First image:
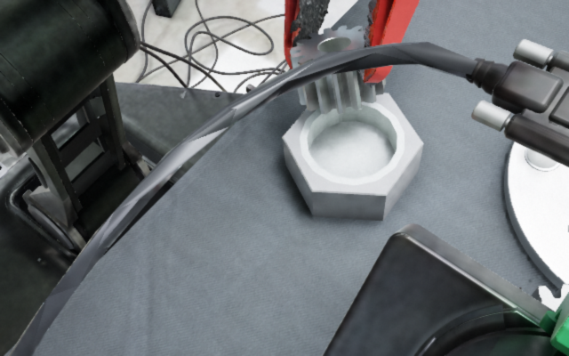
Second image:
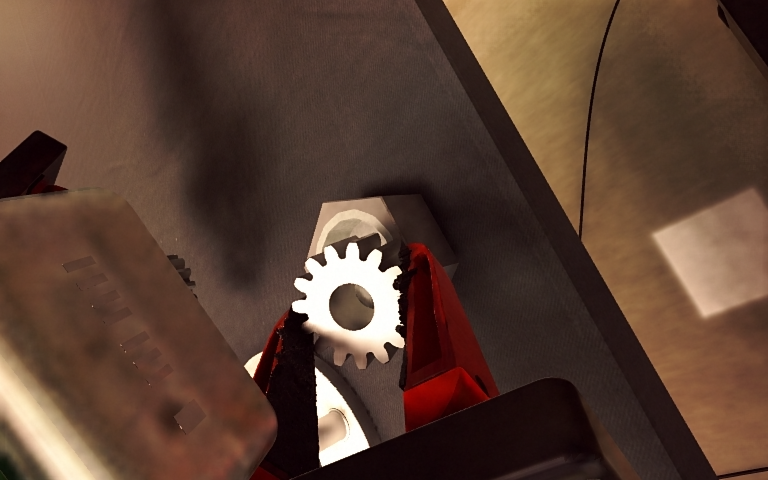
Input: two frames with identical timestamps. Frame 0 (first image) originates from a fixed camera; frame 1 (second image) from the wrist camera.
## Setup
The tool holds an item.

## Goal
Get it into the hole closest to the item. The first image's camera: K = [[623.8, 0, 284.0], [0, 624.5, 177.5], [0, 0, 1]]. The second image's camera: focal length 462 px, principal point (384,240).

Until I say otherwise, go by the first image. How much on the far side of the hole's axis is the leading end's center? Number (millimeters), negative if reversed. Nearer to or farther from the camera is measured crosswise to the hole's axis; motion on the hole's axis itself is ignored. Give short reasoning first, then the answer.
The first image: leading end at (342,92), hole at (352,139)
The second image: leading end at (374,288), hole at (355,269)
Let g be the gap along the axis, d the offset away from the first image's camera, and s the offset to the right in the first image
s ≈ -5.2 mm
In the first image it looks 22.8 mm out along the axis: 0.56 g + 0.83 d + 0.01 s = 22.8
In the second image it looks -5.3 mm out along the axis: 0.71 g - 0.55 d + 0.44 s = -5.3
Solving: g = 11.2 mm, d = 20.0 mm
So: 20.0

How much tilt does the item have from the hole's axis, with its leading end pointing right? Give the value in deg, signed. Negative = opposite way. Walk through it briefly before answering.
Leading end at (342,92)
20 mm back along its center line: (335,54)
If it were straight, that would be at (342,64)
The difference has a component of 7.0 px left
At about 2.17 px/mm, that's 7.0 / 2.17 = 3.2 mm
Its rear end leans asin(3.2 / 20) = 9° that way, so its leading end points right
So: 9

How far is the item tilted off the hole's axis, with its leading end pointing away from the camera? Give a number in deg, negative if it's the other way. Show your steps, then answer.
Leading end at (342,92)
20 mm back along its center line: (335,54)
If it were straight, that would be at (342,64)
The difference has a component of 13.0 px away from the camera
At about 1.66 px/mm, that's 13.0 / 1.66 = 7.8 mm
Its rear end leans asin(7.8 / 20) = 23° that way, so its leading end points toward the camera
So: -23
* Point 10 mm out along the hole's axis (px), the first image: (352,127)
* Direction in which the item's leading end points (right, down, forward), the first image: [0.20, 0.80, 0.57]
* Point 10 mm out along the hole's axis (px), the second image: (338,273)
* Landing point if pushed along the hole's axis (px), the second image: (393,283)
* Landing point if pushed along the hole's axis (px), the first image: (342,106)

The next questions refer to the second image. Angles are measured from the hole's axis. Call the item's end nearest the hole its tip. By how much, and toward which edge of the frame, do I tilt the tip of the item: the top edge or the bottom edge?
7° toward the bottom edge
